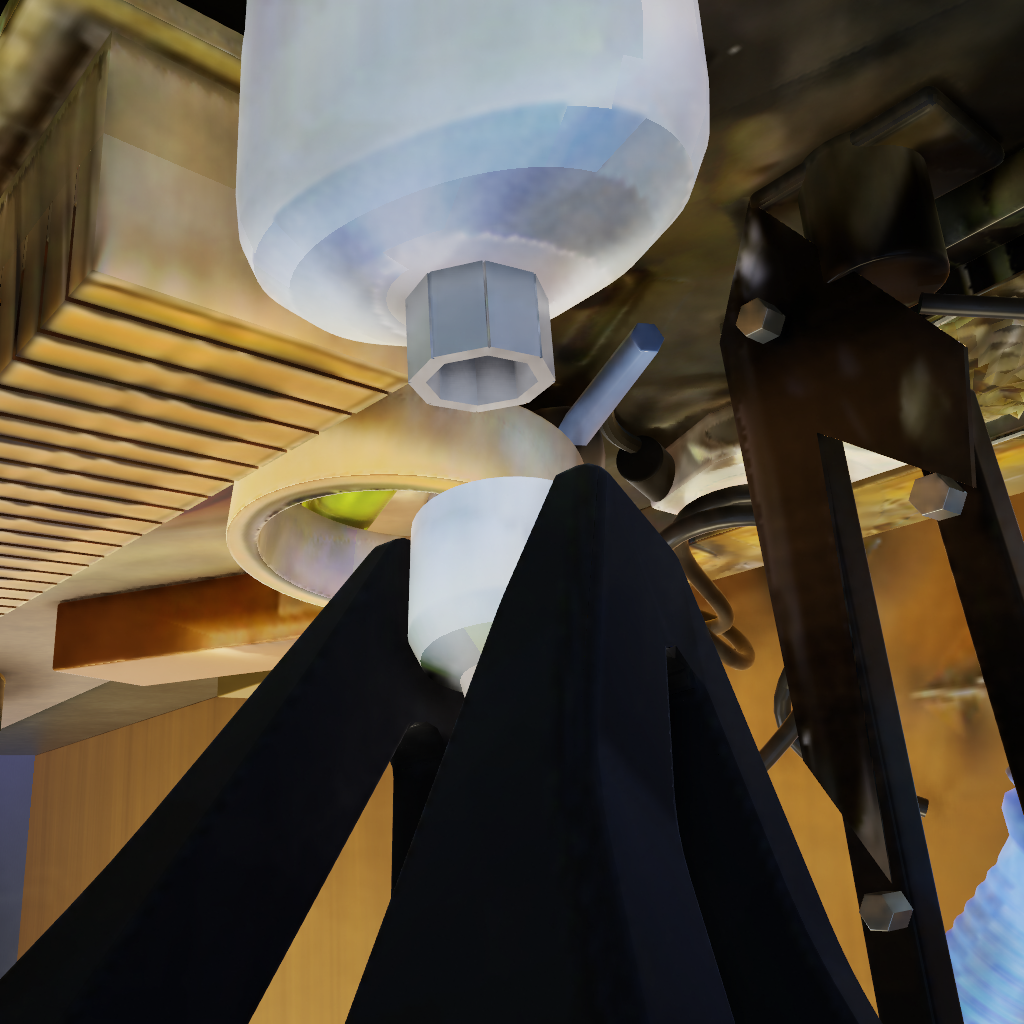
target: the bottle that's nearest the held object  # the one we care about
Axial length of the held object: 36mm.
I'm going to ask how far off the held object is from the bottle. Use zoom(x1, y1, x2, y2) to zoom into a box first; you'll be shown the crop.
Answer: zoom(310, 260, 680, 630)
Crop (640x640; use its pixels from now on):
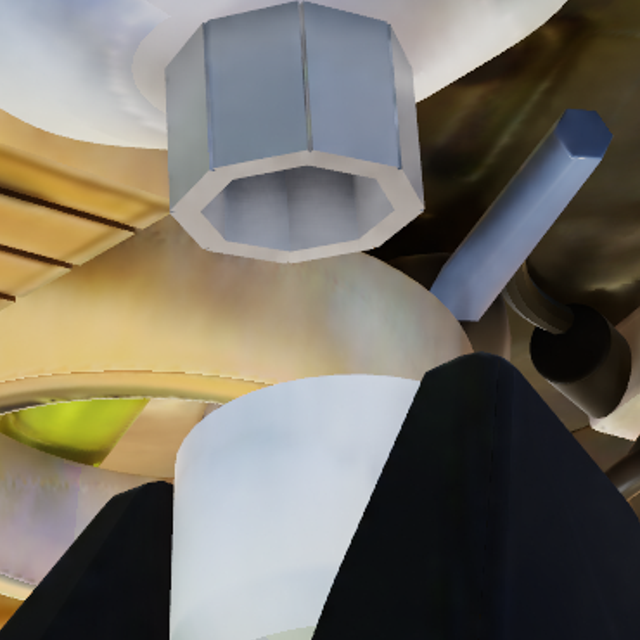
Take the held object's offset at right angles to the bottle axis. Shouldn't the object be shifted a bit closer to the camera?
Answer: Yes
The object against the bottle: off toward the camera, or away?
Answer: away
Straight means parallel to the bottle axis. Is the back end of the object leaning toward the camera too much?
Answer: Yes
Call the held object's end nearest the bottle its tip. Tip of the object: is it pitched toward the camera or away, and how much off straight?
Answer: Away, 15°
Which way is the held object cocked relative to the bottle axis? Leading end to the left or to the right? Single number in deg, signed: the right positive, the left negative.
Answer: 2
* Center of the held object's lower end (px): (347, 472)
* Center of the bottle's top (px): (297, 211)
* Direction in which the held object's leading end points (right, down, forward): [-0.03, -0.84, 0.54]
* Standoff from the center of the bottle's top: 12.7 mm
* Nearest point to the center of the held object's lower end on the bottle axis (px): (312, 460)
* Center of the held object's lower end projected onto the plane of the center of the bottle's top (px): (331, 229)
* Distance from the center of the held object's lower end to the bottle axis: 2.8 mm
